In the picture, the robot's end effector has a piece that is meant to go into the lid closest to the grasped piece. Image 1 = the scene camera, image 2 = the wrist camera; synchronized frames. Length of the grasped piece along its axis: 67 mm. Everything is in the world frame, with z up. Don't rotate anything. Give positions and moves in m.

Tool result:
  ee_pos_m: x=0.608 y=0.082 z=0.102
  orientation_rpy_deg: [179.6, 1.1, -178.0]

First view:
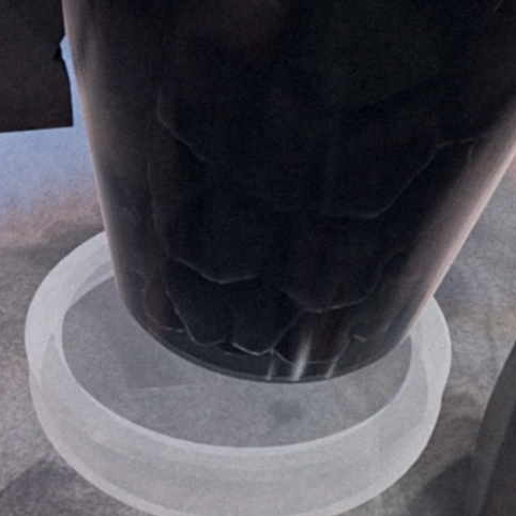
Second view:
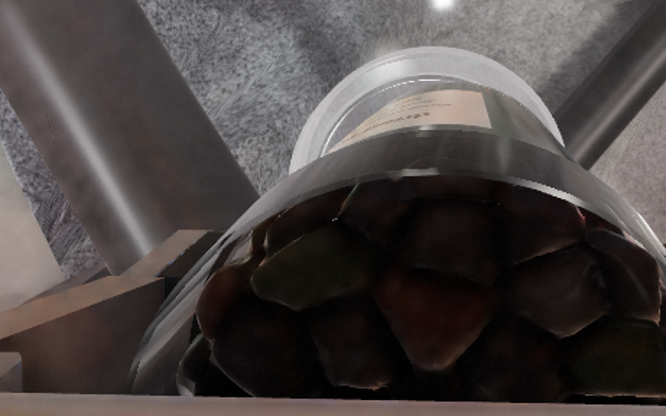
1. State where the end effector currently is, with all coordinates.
x=0.608 y=0.082 z=0.102
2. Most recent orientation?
[179.6, 1.1, -178.0]
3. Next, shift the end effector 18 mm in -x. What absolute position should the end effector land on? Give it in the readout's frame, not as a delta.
x=0.590 y=0.082 z=0.102
